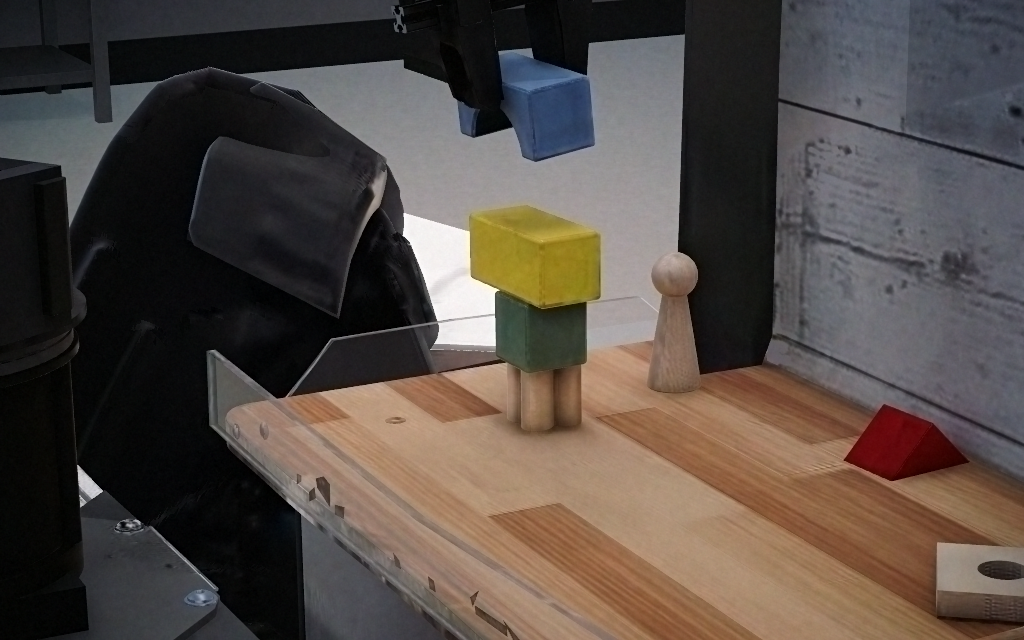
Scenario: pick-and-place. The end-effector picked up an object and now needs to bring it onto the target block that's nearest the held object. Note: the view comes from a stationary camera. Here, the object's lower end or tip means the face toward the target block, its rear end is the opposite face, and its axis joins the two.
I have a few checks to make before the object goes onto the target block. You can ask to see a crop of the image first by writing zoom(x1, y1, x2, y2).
zoom(380, 40, 650, 310)
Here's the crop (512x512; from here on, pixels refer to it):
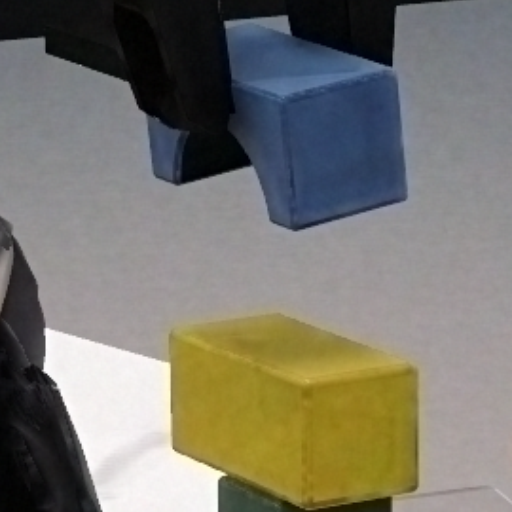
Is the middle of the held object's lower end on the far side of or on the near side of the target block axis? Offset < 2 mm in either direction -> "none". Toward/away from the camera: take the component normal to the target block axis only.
far side
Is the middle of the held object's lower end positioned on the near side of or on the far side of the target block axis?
far side
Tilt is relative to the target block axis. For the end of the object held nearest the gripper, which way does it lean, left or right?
left
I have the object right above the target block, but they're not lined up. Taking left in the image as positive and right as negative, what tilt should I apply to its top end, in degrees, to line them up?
-5°
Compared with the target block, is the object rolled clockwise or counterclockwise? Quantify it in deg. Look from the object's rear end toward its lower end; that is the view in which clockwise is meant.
1 degree counterclockwise
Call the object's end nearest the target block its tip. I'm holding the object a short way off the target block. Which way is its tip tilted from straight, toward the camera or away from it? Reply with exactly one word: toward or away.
away
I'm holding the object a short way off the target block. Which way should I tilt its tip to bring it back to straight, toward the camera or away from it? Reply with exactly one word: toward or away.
toward
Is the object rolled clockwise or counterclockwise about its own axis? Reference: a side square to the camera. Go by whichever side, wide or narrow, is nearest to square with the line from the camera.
counterclockwise
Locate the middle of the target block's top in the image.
(291,344)
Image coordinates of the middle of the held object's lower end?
(278,189)
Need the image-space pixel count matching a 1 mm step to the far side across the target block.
1.1
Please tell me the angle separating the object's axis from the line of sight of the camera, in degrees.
73
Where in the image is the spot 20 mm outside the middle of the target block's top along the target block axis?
(290,254)
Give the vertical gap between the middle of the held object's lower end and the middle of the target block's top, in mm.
32.7
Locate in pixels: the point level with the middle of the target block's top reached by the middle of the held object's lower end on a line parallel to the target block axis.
(280,336)
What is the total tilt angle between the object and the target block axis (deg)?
8
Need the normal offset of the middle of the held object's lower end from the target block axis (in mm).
7.7
